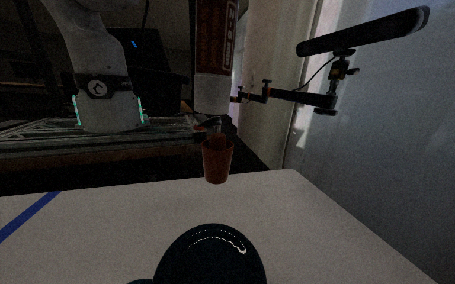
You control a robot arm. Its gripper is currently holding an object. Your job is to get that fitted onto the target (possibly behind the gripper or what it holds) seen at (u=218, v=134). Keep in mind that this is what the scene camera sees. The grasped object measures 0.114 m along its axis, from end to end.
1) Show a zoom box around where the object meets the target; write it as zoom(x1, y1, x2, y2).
zoom(150, 30, 290, 170)
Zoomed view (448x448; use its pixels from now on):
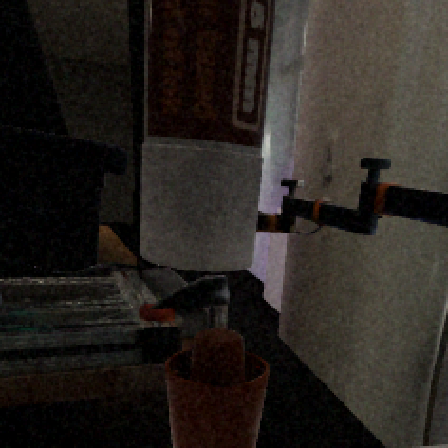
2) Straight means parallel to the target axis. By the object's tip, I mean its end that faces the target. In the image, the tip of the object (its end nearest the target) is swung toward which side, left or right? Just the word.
left
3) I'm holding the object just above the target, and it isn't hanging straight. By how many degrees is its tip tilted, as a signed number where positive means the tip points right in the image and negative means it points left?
-2°
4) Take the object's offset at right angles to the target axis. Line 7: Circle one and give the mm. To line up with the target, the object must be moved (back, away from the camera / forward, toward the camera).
Back, away from the camera, 1.6 mm
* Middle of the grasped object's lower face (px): (197, 260)
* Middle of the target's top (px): (219, 334)
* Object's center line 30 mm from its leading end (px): (209, 40)
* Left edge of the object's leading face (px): (141, 255)
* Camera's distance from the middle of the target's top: 8.1 cm
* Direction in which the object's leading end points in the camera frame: [-0.10, 0.92, 0.37]
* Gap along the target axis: 13.1 mm
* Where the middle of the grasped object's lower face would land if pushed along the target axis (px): (195, 336)
